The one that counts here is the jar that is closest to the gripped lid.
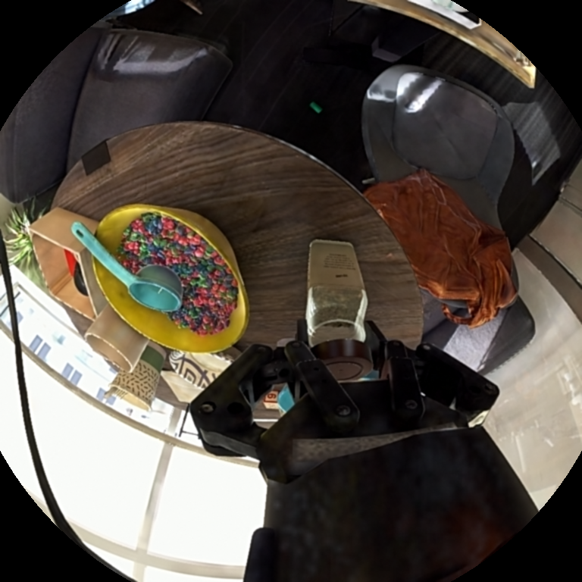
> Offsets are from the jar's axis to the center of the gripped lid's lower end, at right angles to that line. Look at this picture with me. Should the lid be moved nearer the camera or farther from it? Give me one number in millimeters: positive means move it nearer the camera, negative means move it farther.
+10 mm
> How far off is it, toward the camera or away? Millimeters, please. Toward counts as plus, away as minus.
-10 mm
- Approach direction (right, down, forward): [0.08, -0.63, 0.77]
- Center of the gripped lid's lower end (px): [338, 355]
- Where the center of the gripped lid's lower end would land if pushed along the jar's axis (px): [337, 348]
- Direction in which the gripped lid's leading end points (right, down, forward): [0.04, -0.71, 0.70]
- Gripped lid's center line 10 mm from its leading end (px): [339, 368]
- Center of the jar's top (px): [336, 339]
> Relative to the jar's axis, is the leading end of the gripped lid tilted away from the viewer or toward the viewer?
Toward
